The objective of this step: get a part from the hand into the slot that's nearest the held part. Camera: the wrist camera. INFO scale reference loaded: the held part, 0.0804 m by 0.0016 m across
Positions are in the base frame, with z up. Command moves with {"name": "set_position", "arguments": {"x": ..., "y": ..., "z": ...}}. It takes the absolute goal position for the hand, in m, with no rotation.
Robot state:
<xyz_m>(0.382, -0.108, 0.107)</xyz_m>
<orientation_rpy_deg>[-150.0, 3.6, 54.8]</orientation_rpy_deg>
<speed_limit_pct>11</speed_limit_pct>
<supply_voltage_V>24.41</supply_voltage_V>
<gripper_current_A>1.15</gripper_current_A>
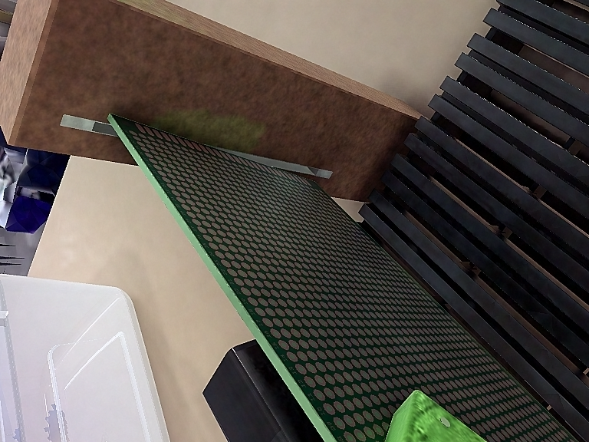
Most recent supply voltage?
24.41 V
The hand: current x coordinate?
0.382
